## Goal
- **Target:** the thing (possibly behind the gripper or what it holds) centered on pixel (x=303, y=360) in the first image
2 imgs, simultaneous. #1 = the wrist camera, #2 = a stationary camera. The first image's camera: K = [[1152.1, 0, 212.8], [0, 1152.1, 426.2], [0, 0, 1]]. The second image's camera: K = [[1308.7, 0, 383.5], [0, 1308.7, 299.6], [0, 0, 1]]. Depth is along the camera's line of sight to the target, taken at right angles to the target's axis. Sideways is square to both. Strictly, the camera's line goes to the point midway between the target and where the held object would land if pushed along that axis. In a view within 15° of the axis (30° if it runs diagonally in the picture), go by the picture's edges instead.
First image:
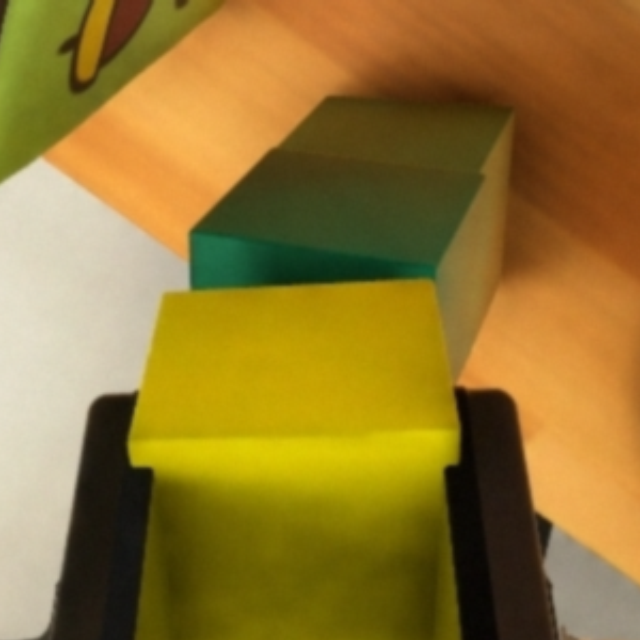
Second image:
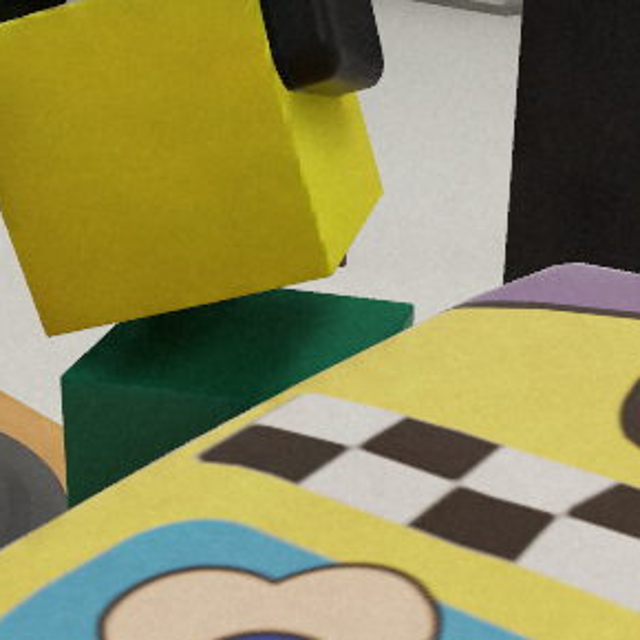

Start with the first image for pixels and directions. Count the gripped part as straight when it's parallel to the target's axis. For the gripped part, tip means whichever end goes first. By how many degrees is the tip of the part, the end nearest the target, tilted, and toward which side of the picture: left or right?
16° to the left
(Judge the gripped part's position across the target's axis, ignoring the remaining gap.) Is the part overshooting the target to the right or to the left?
right
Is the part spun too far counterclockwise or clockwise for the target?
Counterclockwise
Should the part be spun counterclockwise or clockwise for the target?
Clockwise
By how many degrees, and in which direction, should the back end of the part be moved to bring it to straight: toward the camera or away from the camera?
8°, away from the camera
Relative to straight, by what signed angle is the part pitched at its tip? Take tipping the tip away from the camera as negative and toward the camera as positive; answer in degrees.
-8°
